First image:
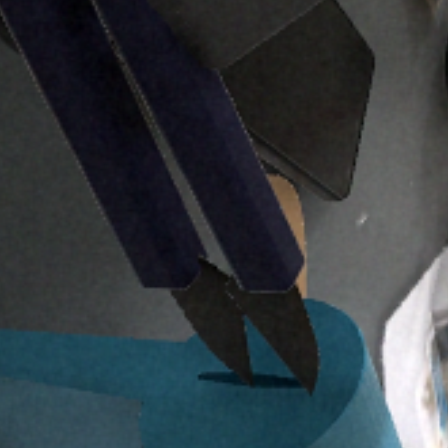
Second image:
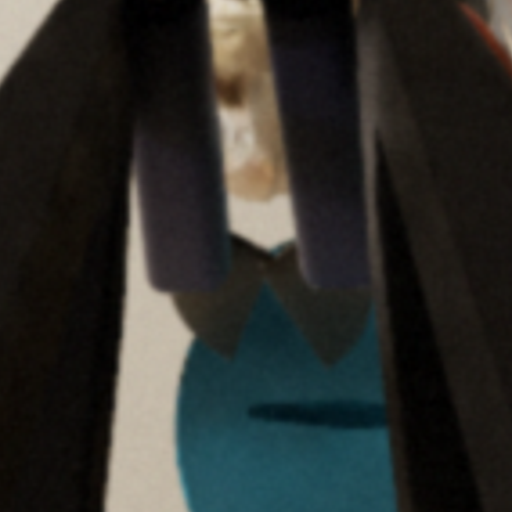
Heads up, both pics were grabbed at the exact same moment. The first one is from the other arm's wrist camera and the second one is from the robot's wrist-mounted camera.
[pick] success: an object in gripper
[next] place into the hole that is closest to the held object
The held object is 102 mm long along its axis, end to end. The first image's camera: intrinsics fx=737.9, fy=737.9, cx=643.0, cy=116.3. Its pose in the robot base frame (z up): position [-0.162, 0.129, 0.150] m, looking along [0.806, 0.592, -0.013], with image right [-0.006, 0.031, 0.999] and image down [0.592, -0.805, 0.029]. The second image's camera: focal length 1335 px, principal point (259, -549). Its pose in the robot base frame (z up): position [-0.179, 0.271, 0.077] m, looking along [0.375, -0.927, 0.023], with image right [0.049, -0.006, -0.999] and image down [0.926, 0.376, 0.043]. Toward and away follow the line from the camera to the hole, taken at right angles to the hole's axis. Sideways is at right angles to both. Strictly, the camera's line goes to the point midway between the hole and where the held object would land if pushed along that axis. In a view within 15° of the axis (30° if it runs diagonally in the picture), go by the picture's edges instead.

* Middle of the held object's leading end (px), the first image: (282, 392)
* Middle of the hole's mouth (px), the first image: (256, 380)
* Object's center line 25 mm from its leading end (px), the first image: (240, 304)
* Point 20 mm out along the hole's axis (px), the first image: (221, 314)
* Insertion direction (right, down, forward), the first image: [-0.01, 0.79, 0.61]
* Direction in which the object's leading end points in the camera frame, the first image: [-0.02, 0.80, 0.60]
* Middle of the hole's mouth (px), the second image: (347, 414)
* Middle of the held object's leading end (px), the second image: (279, 365)
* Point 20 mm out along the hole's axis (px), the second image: (345, 350)
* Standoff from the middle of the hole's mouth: 3 mm
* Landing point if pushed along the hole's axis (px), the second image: (280, 375)
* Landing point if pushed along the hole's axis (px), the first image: (287, 401)
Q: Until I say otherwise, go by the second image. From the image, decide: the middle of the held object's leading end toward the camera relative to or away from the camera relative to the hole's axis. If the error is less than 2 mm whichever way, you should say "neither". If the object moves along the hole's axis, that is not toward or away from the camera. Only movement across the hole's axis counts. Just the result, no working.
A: Away
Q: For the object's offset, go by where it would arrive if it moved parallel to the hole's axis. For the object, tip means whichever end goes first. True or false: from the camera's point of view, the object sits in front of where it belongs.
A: False
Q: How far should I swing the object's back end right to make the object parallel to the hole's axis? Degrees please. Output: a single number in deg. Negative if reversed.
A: 0
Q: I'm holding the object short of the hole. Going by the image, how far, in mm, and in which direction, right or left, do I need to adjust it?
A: 8 mm, right
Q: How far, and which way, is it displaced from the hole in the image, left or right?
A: 8 mm left
